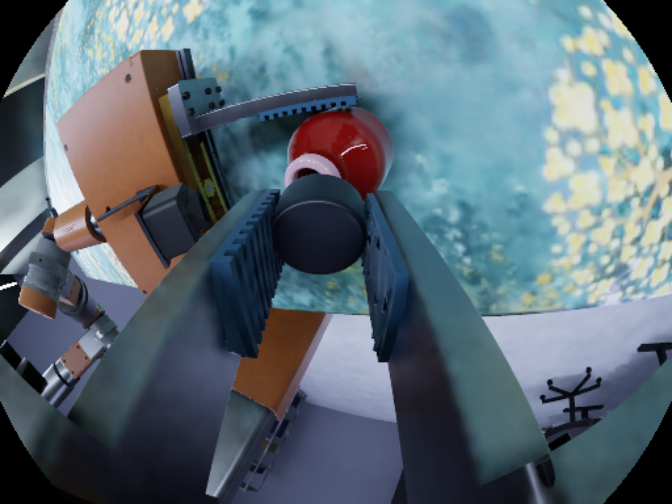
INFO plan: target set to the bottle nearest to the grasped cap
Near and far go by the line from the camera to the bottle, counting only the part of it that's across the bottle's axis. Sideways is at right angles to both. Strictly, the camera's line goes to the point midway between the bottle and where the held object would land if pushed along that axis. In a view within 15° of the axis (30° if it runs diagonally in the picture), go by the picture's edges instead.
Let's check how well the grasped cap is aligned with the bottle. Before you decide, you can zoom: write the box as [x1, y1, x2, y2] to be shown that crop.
[190, 90, 410, 310]
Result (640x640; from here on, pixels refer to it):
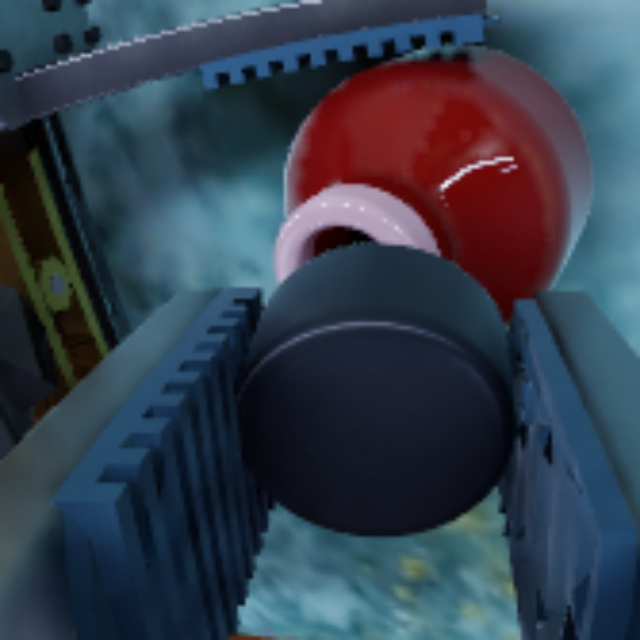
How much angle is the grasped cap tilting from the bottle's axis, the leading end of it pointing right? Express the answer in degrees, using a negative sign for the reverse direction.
-16
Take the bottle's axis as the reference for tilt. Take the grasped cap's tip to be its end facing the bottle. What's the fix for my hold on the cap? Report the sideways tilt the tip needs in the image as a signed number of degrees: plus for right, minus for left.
16°
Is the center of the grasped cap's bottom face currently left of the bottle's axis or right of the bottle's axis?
Right
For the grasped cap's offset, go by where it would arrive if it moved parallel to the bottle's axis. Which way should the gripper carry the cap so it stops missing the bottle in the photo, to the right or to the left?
It should carry it to the left.
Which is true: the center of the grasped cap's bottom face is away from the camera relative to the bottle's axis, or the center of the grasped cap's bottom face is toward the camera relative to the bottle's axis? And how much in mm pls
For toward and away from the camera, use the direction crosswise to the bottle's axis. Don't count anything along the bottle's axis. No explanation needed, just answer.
8 mm toward
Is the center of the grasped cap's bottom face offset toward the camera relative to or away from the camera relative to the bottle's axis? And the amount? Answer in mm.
8 mm toward
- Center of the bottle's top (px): (345, 282)
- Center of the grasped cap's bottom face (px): (381, 357)
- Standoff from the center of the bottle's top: 15 mm
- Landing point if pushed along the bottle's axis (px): (433, 292)
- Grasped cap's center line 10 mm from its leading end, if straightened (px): (338, 412)
